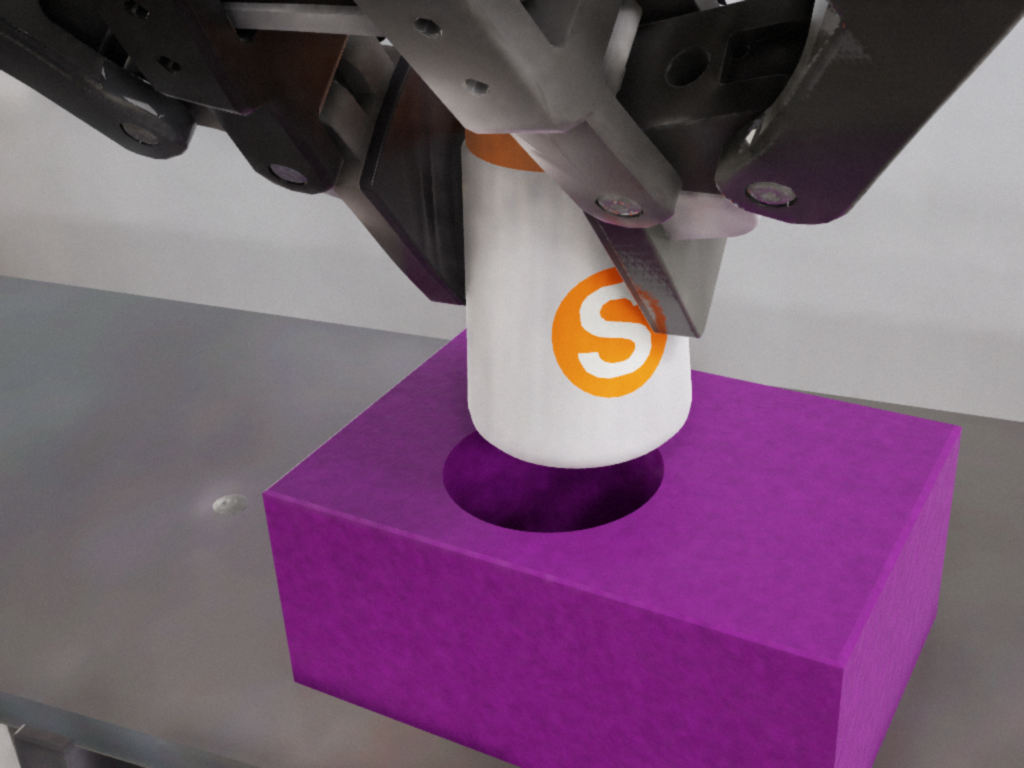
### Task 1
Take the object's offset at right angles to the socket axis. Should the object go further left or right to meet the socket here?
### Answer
left
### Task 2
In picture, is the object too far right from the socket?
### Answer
Yes
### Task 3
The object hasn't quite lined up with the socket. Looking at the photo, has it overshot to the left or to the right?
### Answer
It has overshot to the right.
